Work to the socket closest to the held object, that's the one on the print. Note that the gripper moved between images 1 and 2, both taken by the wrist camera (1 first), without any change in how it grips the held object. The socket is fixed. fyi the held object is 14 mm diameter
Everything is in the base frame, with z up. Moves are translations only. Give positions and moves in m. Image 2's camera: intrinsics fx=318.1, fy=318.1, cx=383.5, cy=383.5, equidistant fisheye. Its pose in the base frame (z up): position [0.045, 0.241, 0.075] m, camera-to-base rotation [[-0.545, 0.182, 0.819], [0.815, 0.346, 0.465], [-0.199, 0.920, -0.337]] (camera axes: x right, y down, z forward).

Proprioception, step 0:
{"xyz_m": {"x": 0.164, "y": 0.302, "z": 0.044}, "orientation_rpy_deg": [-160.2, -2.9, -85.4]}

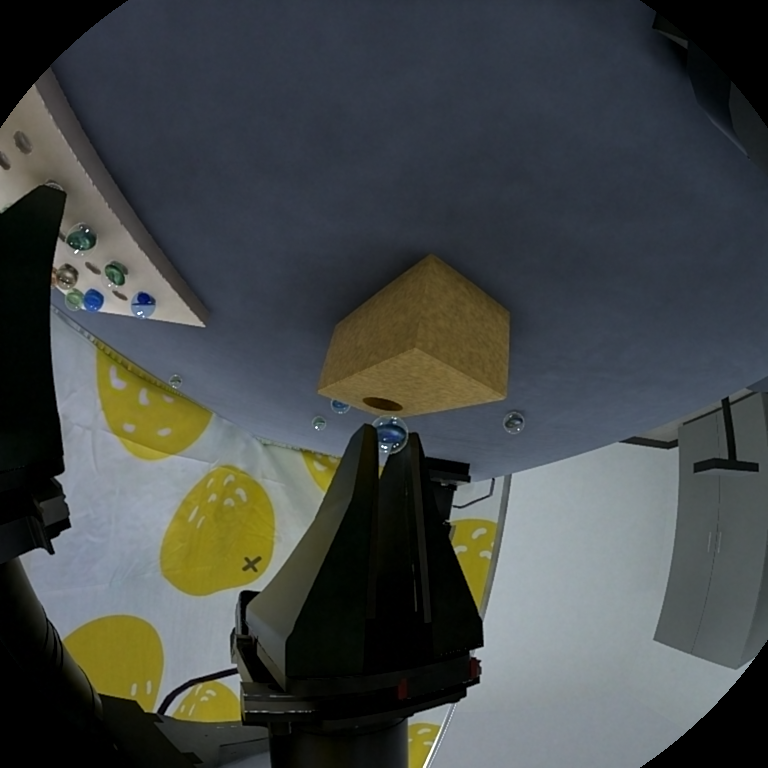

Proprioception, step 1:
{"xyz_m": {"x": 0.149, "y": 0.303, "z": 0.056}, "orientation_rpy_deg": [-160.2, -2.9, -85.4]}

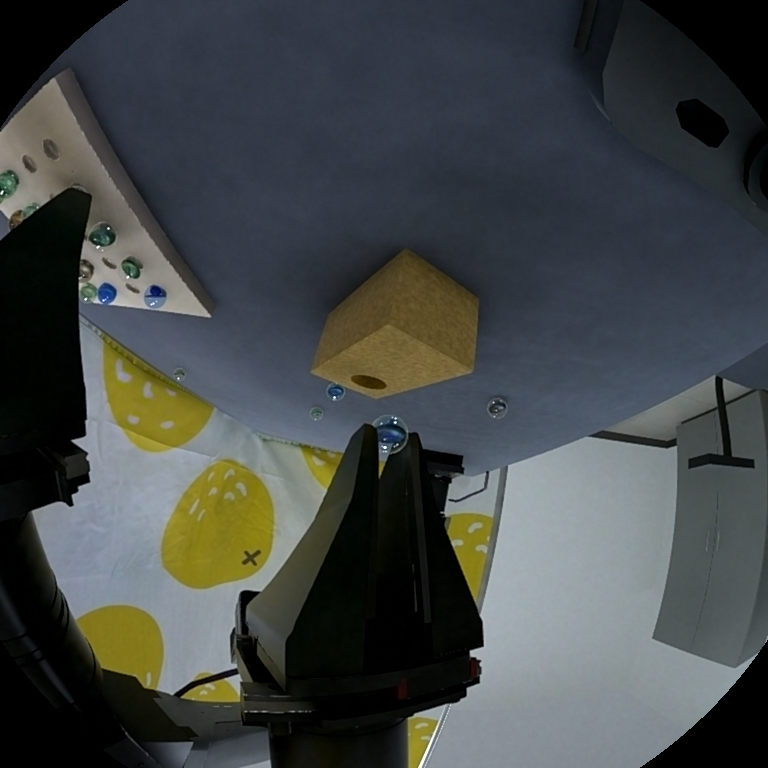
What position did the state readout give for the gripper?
{"x": 0.149, "y": 0.303, "z": 0.056}
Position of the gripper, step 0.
{"x": 0.164, "y": 0.302, "z": 0.044}
